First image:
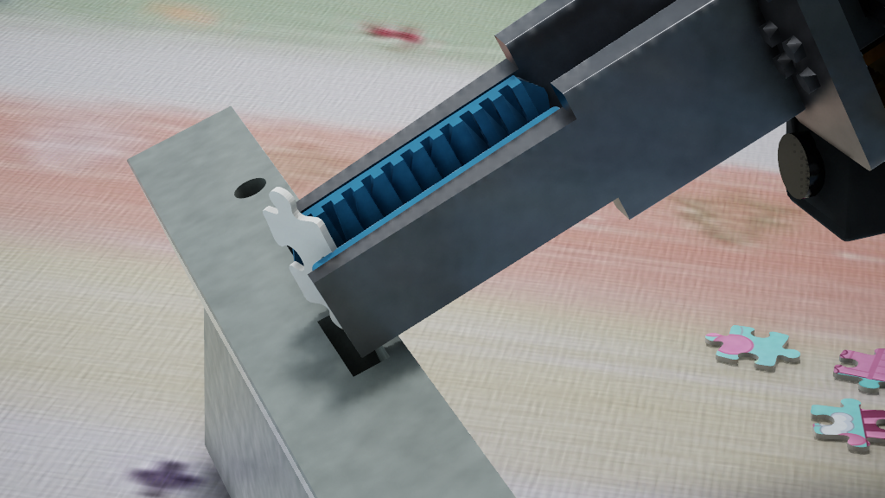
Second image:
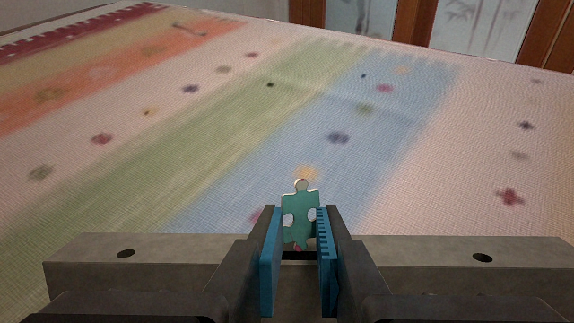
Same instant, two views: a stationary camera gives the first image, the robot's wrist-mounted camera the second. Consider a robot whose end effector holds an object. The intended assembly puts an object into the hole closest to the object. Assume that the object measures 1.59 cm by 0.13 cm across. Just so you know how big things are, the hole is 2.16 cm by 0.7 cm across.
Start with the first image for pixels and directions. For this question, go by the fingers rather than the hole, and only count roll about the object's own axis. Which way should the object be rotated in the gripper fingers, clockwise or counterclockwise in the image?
Clockwise

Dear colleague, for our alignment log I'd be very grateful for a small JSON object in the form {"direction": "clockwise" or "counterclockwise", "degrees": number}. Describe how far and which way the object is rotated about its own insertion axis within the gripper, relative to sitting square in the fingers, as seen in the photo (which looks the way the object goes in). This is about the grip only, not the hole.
{"direction": "counterclockwise", "degrees": 24.6}

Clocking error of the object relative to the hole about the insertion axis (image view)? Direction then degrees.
CCW 24.7 deg

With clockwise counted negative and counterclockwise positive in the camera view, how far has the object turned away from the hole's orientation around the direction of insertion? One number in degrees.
+24.7°
